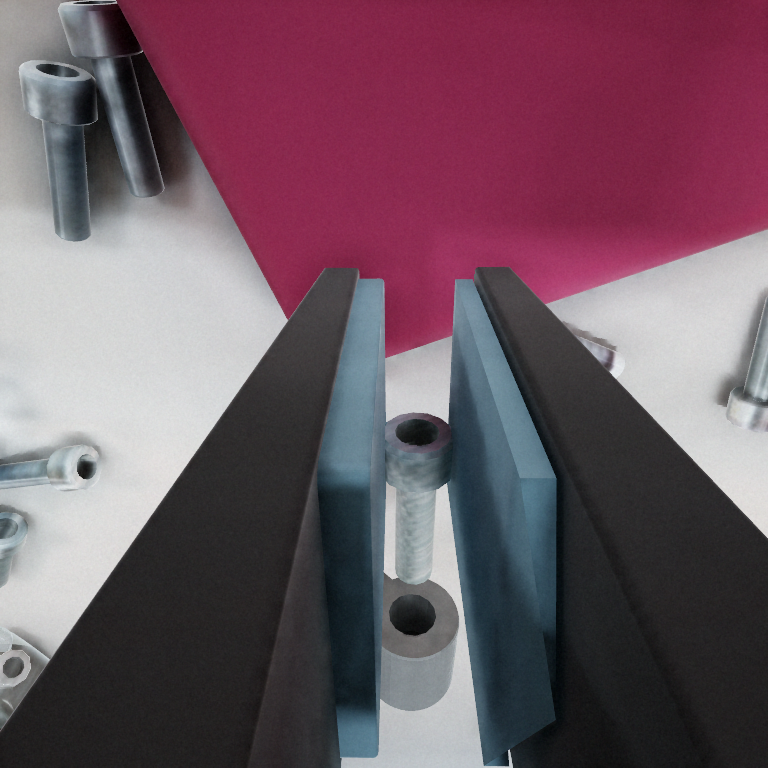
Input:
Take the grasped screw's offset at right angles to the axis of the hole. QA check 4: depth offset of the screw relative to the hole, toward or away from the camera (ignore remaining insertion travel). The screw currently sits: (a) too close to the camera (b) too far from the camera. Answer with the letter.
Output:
a
